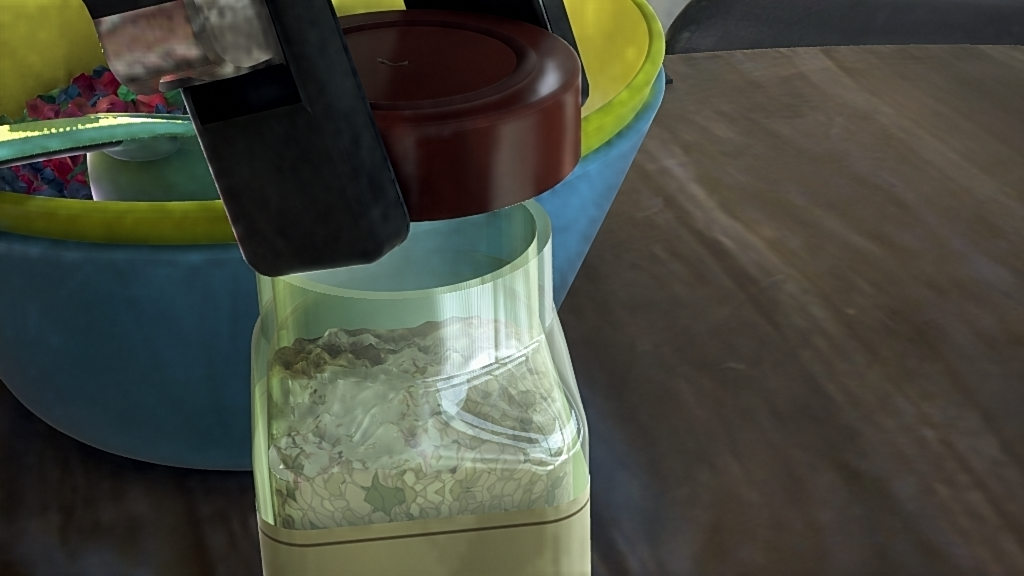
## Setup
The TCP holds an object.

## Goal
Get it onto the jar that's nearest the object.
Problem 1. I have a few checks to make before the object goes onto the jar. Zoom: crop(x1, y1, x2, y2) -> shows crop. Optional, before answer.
crop(100, 0, 650, 550)
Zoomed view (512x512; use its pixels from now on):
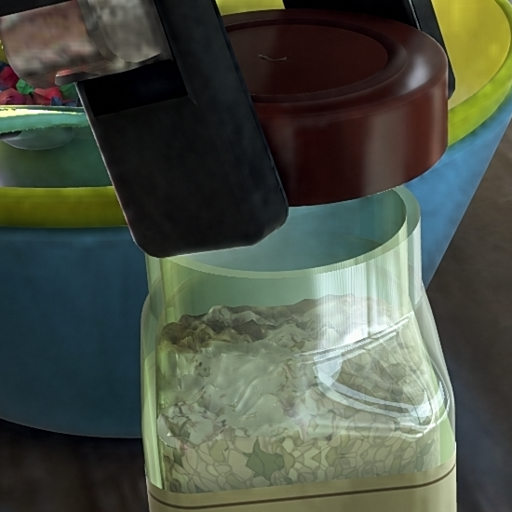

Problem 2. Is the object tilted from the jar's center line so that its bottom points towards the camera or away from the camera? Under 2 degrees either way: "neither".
neither

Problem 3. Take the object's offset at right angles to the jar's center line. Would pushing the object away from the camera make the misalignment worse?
Yes

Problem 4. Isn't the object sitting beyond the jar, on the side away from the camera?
Yes
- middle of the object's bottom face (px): (289,141)
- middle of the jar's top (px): (281,215)
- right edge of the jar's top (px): (420,207)
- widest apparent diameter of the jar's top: 279 px
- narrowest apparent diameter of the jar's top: 116 px
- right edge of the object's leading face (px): (448,133)
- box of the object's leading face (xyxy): [130, 84, 448, 208]
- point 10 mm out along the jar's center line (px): (277,148)
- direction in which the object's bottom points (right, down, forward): [0.02, 0.89, 0.46]
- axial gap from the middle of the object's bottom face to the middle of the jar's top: 6.7 mm
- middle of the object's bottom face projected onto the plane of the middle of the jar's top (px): (291,184)
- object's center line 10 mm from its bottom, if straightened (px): (285,74)
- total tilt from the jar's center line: 0 degrees
